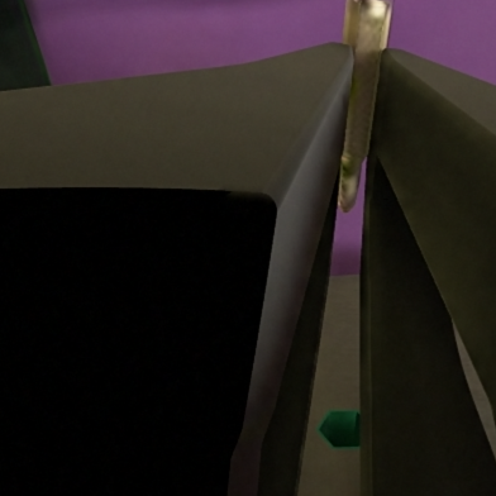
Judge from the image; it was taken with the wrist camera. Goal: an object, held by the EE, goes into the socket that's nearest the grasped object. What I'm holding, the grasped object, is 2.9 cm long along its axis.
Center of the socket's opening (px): (345, 428)
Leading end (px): (345, 209)
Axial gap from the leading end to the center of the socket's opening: 37.2 mm
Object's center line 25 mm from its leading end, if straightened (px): (362, 14)
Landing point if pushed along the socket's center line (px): (325, 442)
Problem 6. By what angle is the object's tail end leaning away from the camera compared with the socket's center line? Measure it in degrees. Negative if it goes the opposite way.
-13.2
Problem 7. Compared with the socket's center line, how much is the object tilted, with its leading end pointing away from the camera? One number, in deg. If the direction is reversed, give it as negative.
13.2
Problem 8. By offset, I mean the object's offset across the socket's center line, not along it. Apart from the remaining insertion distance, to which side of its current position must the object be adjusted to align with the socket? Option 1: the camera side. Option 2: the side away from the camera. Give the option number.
2
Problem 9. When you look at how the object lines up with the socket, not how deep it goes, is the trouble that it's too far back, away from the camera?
No
